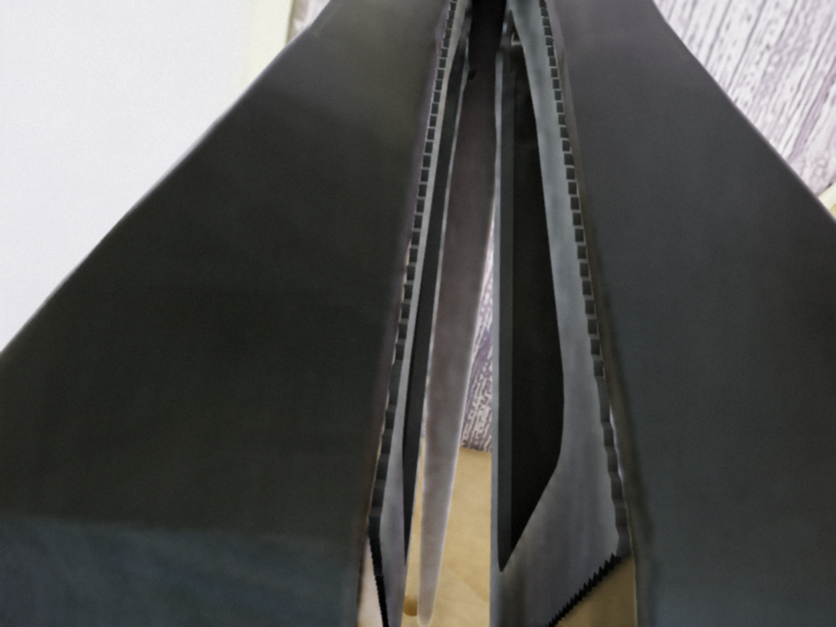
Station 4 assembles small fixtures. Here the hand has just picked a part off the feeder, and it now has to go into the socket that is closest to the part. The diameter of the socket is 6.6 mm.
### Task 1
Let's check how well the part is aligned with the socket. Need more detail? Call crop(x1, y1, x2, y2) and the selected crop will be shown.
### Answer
crop(380, 527, 480, 627)
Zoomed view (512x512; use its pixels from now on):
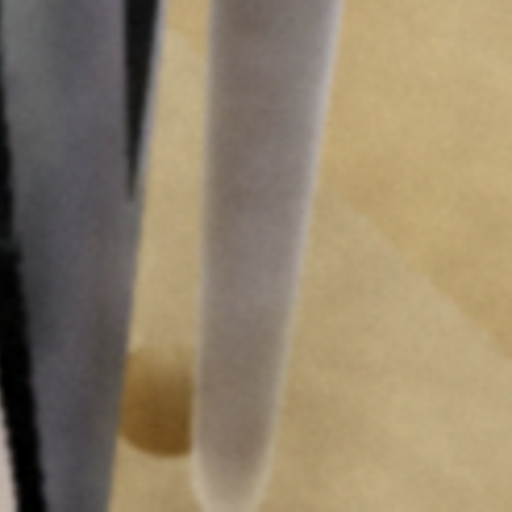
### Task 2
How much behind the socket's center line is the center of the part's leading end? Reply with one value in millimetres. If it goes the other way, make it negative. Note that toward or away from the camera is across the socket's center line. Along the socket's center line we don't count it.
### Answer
-9.0
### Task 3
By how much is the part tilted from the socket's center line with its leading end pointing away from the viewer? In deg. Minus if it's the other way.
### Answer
12
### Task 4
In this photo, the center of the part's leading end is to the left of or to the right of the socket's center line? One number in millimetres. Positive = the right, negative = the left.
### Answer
3.4
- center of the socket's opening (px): [168, 398]
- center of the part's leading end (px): [229, 486]
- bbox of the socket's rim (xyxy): [105, 341, 232, 457]
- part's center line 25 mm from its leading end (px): [247, 300]
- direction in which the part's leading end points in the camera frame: [-0.03, 0.58, 0.81]
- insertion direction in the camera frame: [-0.04, 0.74, 0.68]
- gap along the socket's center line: 7.6 mm
